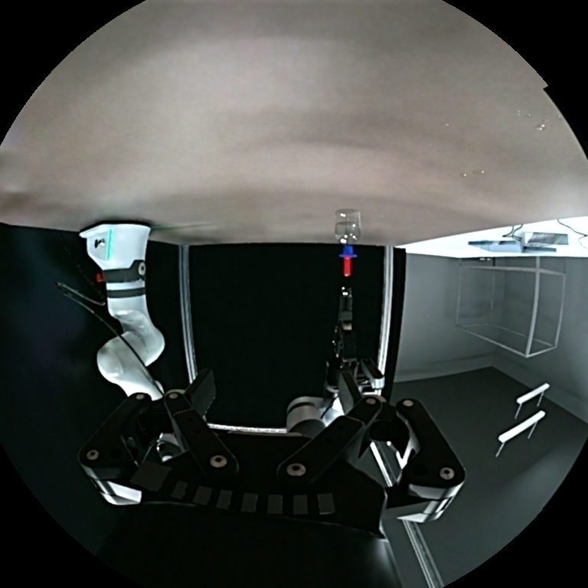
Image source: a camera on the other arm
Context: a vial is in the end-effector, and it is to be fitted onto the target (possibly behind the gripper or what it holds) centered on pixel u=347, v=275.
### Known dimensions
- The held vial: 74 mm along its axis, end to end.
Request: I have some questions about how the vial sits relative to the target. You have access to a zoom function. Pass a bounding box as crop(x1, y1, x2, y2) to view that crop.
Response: crop(280, 220, 380, 320)
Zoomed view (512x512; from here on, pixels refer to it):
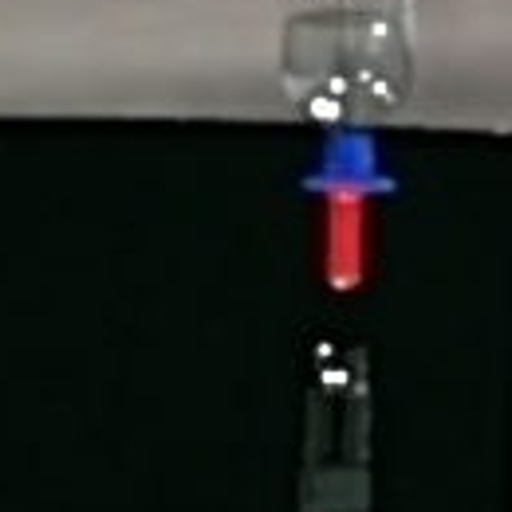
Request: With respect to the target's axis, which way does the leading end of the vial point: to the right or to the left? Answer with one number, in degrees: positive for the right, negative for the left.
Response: 0
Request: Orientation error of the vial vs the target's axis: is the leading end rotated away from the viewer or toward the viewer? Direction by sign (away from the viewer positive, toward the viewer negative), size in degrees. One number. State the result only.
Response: 0
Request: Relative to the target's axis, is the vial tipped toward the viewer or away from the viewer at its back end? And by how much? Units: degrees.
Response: 0°
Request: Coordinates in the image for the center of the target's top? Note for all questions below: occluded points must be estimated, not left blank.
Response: [343, 285]
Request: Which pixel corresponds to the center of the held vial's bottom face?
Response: [340, 348]
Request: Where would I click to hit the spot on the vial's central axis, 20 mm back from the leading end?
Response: [339, 393]
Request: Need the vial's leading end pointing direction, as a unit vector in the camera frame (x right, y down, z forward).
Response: [0.01, -0.99, -0.11]
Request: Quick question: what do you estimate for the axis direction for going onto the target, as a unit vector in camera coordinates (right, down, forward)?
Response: [0.01, -0.99, -0.11]
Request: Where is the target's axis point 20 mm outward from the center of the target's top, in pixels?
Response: [342, 331]
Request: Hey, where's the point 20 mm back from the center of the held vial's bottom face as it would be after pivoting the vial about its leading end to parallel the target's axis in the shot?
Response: [339, 393]
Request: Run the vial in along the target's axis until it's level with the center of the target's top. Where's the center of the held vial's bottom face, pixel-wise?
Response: [342, 285]
